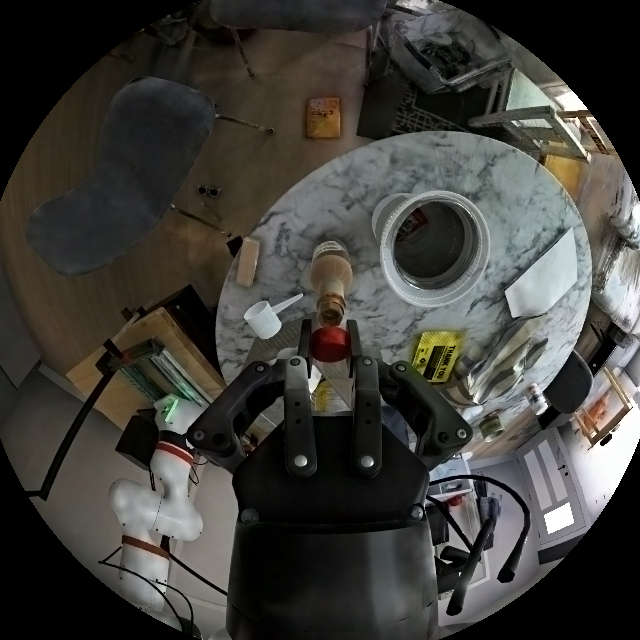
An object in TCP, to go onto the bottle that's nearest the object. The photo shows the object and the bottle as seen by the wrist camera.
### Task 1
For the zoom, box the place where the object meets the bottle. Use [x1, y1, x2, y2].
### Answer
[270, 260, 370, 360]
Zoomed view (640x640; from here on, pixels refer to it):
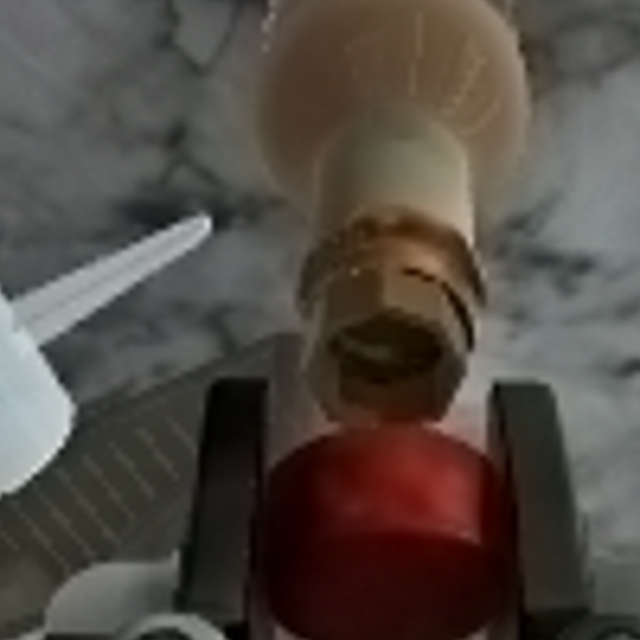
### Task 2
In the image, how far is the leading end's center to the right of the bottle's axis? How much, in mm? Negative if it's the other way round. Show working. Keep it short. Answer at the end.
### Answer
Leading end at [380, 497], bottle at [383, 374]
Gap along the axis ≈ 36.4 mm
Pushed straight on, it lands at [383, 312]
Its miss has a component of 1.4 px to the left
Scale that way ≈ 7.88 px/mm
Offset = 1.4 / 7.88 = 0.2 mm
Answer: -0.2
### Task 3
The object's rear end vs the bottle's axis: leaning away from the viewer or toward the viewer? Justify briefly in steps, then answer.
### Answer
If it were straight, the object would be seen about 39° from end-on
It's seen about 53° from end-on
Its rear end leans 53 - 39 = 14° away from the viewer, so its leading end points toward the viewer
Answer: Away
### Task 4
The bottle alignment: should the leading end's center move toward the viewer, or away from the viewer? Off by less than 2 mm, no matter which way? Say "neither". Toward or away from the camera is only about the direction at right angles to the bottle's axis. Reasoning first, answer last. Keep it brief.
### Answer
Leading end at [380, 497], bottle at [383, 374]
Gap along the axis ≈ 36.4 mm
Pushed straight on, it lands at [383, 312]
Its miss has a component of 61.7 px toward the viewer
Scale that way ≈ 6.56 px/mm
Offset = 61.7 / 6.56 = 9.4 mm
Answer: Away
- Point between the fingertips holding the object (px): [379, 448]
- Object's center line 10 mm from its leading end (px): [378, 575]
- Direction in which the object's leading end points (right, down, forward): [0.04, -0.75, 0.66]
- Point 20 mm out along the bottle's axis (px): [382, 470]
